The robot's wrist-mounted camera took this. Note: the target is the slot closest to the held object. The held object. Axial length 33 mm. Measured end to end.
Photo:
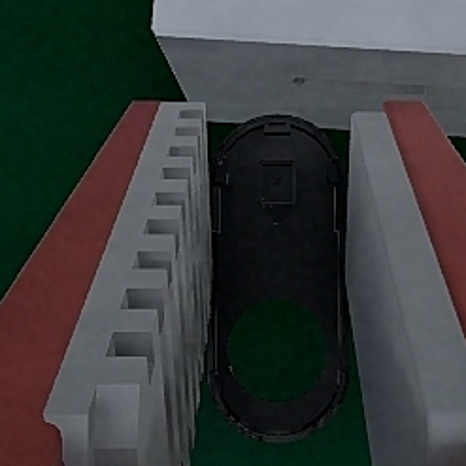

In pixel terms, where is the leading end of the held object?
[277, 113]

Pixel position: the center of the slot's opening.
[358, 87]

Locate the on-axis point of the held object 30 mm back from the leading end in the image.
[277, 414]

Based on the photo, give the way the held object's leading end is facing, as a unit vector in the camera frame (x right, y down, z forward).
[0.00, -0.99, 0.10]

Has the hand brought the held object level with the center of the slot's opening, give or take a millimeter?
No

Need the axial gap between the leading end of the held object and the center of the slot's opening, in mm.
5.2 mm

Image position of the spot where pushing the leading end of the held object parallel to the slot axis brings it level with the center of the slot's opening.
[280, 64]

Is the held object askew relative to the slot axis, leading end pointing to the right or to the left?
Left

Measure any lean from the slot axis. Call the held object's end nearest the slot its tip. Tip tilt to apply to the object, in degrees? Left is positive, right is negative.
-4°

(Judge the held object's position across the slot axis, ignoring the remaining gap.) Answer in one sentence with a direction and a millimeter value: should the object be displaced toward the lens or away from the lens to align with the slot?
It should be displaced 8.0 mm away from the lens.

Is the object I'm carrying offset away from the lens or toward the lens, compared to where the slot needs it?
It's offset toward the lens.

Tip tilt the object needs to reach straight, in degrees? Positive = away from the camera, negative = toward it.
+2°

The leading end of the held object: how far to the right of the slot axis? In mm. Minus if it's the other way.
-8.5
